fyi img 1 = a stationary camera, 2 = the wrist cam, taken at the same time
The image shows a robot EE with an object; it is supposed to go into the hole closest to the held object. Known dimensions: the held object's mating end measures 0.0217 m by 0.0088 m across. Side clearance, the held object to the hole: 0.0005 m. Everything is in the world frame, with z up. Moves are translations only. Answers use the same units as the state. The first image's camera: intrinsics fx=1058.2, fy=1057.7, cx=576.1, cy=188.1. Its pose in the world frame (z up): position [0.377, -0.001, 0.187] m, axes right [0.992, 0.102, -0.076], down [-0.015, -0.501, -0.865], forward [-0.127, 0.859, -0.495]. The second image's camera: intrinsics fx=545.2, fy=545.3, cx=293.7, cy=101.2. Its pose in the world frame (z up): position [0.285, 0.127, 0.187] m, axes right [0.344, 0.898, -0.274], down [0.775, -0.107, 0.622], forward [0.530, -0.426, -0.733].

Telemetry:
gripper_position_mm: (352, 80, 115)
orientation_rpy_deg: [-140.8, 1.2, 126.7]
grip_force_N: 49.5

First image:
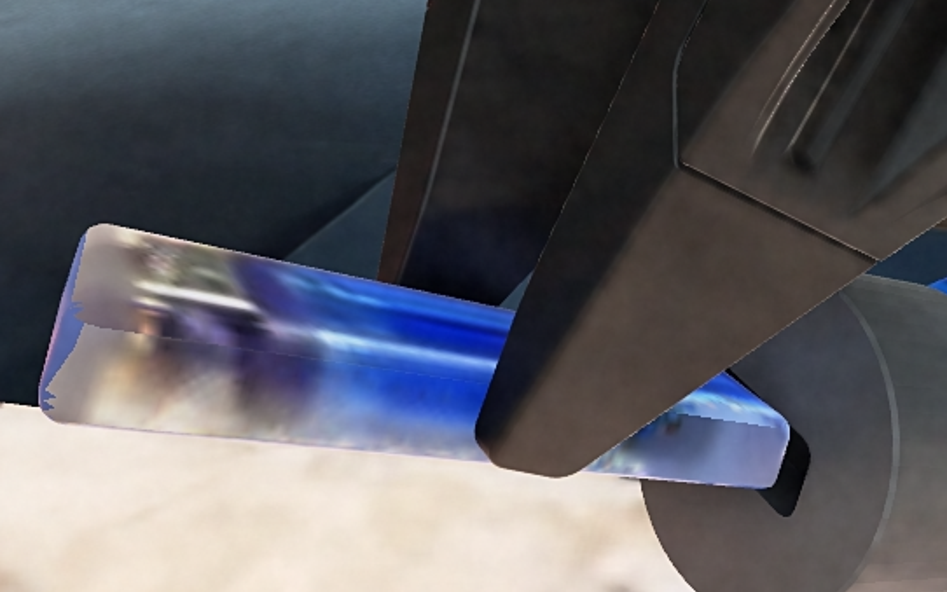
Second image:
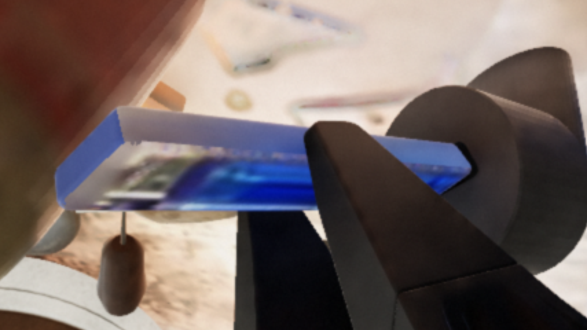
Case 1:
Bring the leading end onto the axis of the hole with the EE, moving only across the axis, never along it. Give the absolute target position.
(352, 79, 114)
